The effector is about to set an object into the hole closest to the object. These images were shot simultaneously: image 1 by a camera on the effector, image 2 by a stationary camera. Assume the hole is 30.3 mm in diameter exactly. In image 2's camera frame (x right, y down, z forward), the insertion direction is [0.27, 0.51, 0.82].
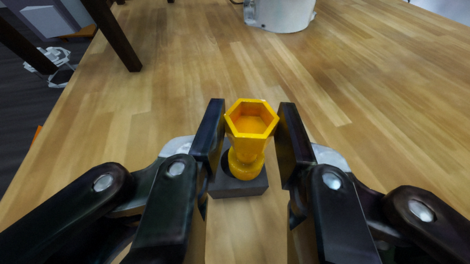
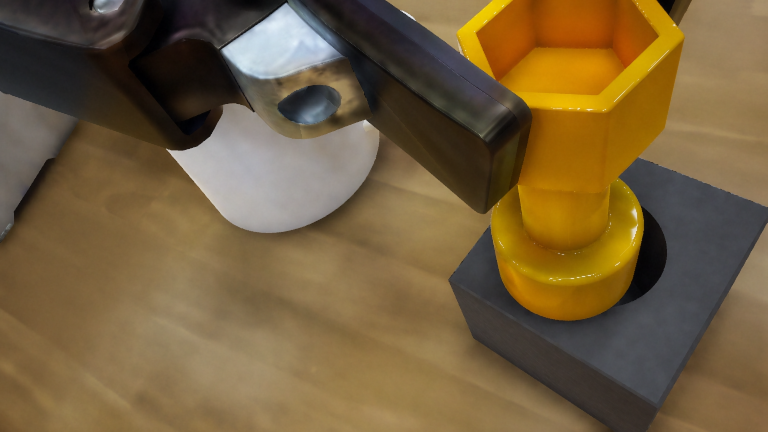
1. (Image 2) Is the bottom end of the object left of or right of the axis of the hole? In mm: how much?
left, 6 mm
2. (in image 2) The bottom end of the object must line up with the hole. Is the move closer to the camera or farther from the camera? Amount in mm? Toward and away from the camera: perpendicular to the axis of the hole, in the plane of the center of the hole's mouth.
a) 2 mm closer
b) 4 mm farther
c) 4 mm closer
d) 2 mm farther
b
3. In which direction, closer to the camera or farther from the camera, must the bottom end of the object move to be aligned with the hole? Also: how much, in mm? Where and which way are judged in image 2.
farther, 4 mm
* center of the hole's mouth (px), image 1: [237, 161]
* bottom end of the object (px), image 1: [245, 164]
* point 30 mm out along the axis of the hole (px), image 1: [237, 146]
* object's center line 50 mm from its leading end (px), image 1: [249, 134]
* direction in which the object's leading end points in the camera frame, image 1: [0.01, 0.55, 0.84]
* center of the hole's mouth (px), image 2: [593, 246]
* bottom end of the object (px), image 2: [564, 261]
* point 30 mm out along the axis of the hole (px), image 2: [597, 169]
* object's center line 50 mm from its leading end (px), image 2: [561, 117]
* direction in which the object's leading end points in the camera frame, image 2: [0.27, 0.51, 0.82]
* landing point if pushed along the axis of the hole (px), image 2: [564, 262]
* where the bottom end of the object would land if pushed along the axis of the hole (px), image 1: [245, 164]
